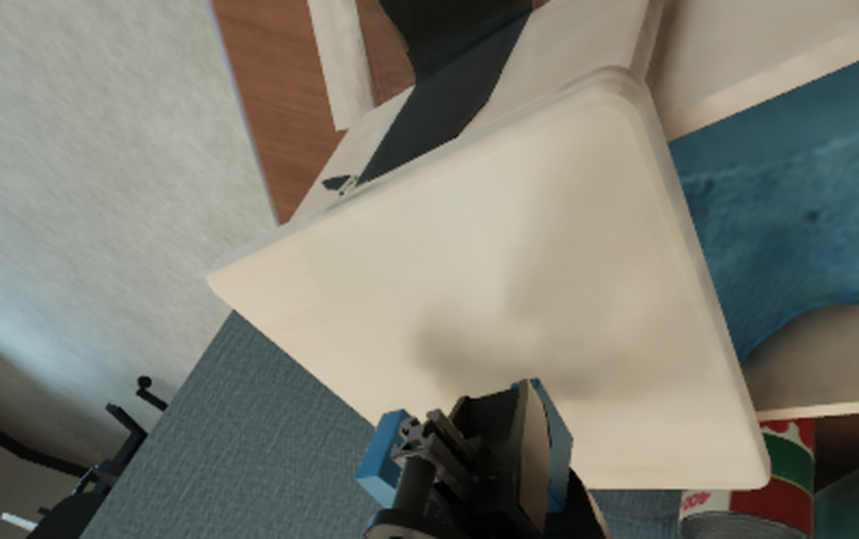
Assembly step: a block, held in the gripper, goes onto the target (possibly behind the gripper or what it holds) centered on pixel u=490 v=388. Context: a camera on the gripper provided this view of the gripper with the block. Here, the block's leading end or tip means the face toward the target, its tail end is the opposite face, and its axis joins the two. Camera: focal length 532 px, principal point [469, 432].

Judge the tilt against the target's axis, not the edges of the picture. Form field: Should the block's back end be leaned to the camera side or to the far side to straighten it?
The back end should be leaned 11° to the far side.

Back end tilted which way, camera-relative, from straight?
Toward the camera.

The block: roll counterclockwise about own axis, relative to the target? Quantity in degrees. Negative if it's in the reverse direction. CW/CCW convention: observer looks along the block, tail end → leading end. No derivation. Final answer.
-2

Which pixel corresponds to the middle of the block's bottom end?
[474, 425]

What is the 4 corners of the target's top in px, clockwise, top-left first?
[196, 280], [626, 76], [774, 493], [446, 488]

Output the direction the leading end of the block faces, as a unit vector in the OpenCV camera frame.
[0.22, -0.76, 0.61]

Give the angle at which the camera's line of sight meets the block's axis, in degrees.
51°

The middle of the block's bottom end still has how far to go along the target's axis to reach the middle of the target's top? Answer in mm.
15.1 mm

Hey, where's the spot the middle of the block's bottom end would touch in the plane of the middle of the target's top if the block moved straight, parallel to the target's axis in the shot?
[487, 388]

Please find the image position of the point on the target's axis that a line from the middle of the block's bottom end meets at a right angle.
[477, 425]

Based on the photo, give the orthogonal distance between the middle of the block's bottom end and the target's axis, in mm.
1.2 mm
